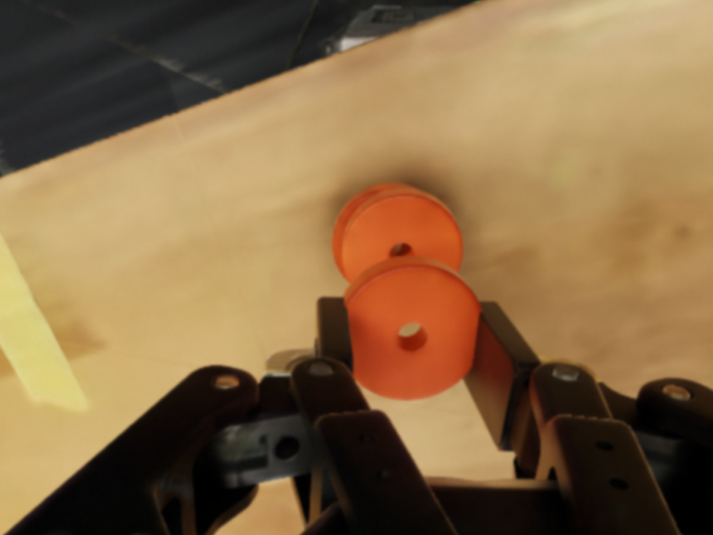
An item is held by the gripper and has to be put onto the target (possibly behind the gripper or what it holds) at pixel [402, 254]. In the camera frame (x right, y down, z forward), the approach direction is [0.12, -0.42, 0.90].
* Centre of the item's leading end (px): (405, 321)
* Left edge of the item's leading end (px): (336, 334)
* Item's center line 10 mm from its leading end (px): (410, 336)
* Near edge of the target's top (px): (393, 195)
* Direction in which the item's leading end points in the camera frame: [0.03, -0.37, 0.93]
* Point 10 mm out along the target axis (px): (403, 264)
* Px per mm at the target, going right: 3.3
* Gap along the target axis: 34.5 mm
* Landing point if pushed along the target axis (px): (398, 277)
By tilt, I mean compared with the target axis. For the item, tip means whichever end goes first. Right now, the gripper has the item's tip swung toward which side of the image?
Left
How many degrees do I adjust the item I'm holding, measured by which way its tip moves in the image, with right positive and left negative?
6°
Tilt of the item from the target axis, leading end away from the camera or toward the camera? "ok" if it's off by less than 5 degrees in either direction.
ok
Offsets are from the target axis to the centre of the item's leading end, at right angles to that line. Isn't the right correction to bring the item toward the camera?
Yes
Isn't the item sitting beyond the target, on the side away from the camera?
Yes
